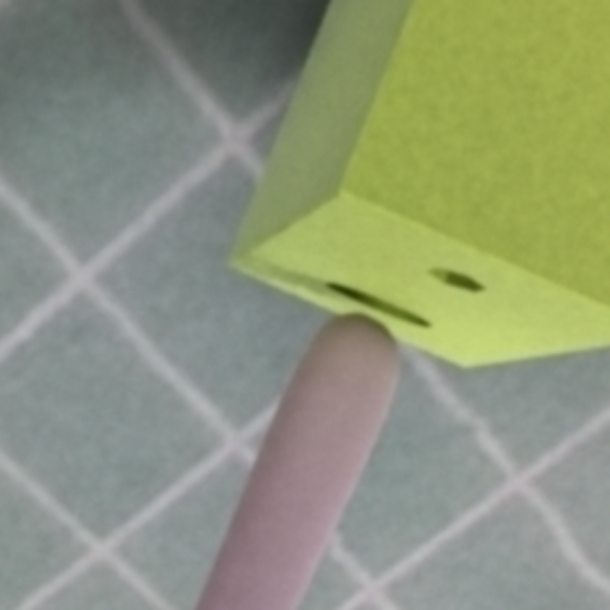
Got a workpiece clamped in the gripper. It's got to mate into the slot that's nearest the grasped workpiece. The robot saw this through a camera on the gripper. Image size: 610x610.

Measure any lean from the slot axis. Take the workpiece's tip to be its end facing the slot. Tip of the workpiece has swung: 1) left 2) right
2

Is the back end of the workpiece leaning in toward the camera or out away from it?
toward

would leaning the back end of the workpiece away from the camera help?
yes

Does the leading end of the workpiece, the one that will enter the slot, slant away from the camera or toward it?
away
